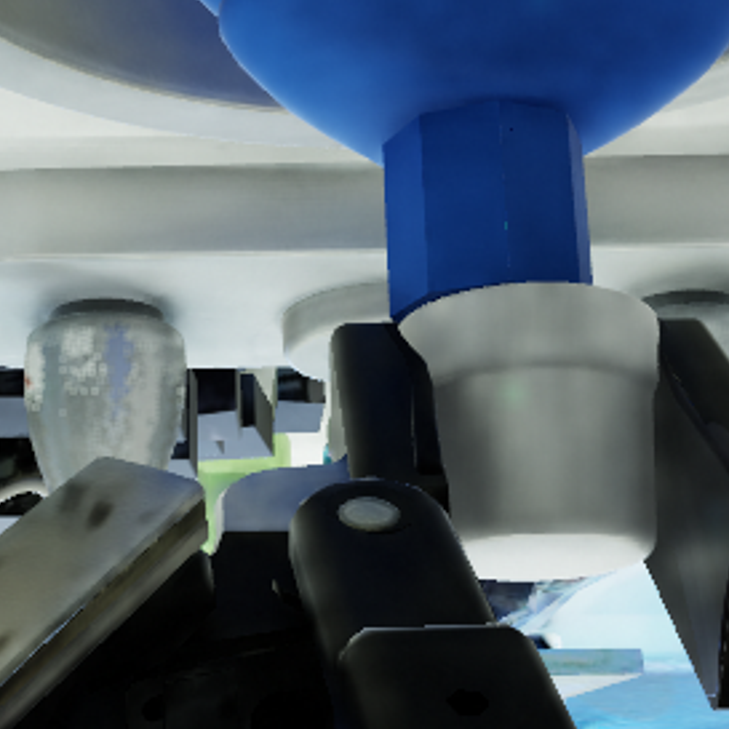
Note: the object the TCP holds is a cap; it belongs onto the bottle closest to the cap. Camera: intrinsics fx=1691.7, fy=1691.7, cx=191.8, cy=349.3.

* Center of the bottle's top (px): (492, 317)
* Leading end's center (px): (524, 329)
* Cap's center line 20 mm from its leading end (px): (537, 527)
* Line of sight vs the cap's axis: 70 deg
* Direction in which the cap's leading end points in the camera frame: [0.00, -0.94, 0.34]
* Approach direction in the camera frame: [-0.01, -0.95, 0.32]
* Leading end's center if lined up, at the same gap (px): (493, 331)
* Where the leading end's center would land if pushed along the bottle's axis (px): (523, 316)
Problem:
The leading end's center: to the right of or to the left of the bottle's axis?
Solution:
Right
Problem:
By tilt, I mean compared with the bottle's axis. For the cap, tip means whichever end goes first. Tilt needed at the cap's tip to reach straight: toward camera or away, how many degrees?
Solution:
Toward, 2°
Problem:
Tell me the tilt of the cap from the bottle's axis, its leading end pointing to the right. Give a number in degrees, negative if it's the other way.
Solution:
0
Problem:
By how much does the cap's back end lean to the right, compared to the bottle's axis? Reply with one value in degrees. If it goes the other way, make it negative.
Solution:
0
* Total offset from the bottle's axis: 3.0 mm
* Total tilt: 2 deg
